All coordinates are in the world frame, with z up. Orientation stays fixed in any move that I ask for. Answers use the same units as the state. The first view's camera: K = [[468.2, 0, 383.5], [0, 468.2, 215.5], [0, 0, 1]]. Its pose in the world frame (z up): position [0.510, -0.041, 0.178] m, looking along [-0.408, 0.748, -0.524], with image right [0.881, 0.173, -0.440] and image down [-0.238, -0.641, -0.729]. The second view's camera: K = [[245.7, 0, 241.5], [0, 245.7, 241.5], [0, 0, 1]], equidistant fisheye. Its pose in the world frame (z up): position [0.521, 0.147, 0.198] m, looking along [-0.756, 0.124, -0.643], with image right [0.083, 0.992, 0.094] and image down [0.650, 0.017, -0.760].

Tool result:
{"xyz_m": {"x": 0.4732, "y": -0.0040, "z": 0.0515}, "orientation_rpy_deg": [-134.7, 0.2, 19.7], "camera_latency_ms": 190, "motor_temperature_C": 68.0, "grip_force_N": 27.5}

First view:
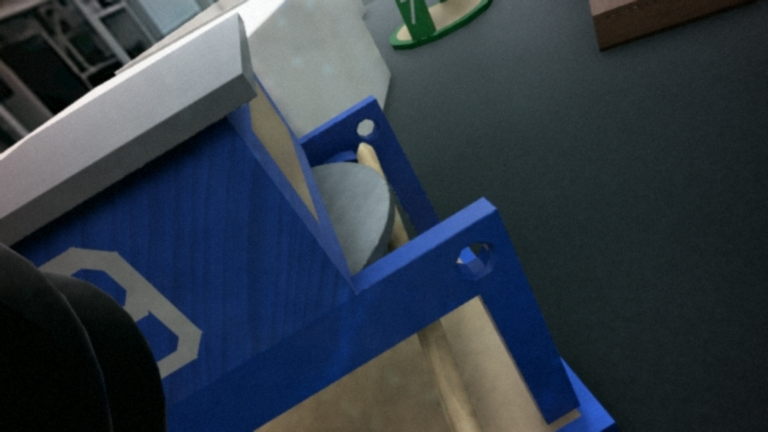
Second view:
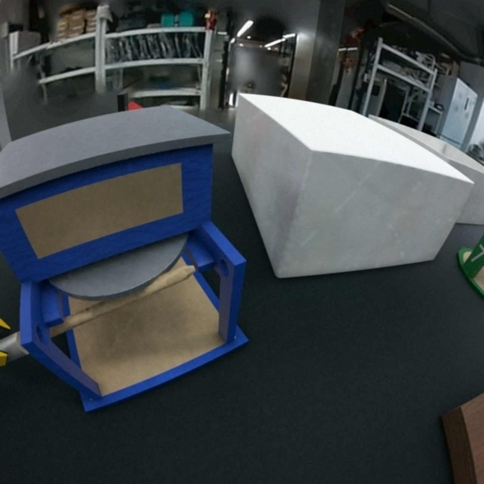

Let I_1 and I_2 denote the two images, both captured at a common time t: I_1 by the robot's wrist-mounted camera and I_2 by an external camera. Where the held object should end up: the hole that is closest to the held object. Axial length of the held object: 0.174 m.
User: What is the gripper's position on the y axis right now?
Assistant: -0.0040
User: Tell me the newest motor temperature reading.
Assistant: 68.0 C
